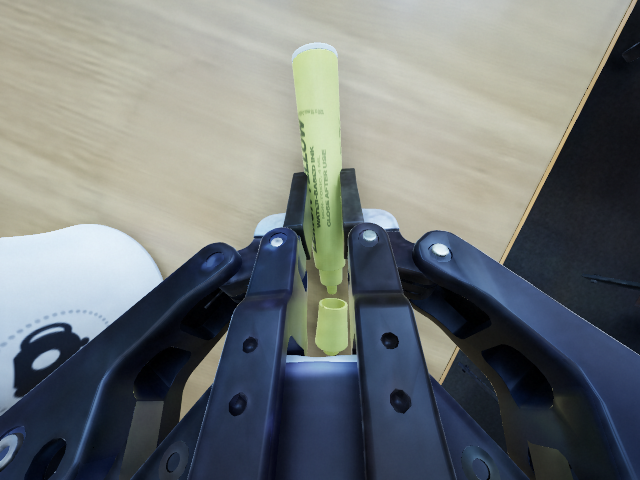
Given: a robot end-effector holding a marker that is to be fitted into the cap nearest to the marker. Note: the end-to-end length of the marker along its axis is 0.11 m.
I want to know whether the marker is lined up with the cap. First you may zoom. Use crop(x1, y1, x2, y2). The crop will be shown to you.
crop(290, 220, 390, 320)
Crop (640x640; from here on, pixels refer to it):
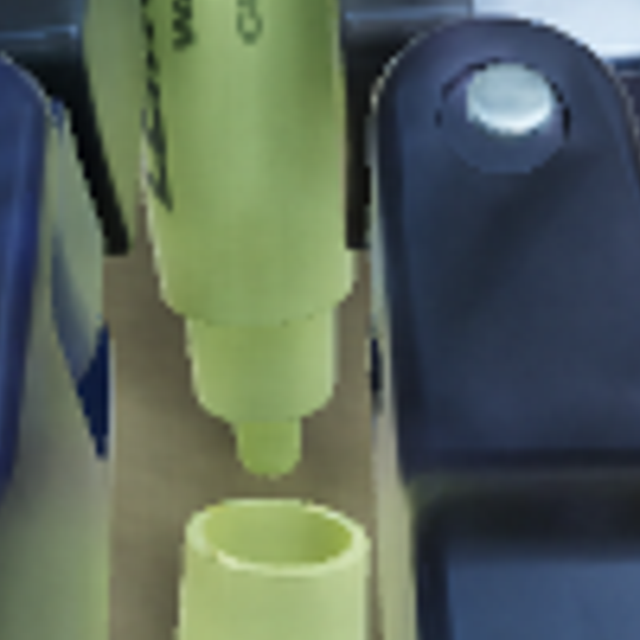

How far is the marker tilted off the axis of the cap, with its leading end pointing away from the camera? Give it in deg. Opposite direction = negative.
13

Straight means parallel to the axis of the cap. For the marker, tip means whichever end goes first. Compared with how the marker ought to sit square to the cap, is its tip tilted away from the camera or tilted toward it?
Away from the camera

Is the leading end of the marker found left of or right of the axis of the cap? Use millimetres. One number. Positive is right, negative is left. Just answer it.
-1

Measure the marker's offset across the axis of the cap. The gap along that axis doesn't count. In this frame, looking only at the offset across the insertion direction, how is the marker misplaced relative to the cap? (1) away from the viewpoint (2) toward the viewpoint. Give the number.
1

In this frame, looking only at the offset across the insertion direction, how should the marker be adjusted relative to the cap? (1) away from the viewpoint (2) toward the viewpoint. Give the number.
2

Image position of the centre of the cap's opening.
(276, 533)

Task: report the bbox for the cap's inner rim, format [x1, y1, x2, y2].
[201, 504, 351, 566]

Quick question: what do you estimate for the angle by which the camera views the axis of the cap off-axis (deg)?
67

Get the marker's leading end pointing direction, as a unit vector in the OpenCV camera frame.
[0.08, 0.95, 0.31]

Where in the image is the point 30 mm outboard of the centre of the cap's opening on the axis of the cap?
(291, 194)

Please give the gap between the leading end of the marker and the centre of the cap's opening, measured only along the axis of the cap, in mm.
4

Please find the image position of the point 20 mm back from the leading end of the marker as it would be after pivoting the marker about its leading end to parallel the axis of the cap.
(281, 258)

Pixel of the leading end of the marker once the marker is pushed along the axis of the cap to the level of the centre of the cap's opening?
(269, 519)
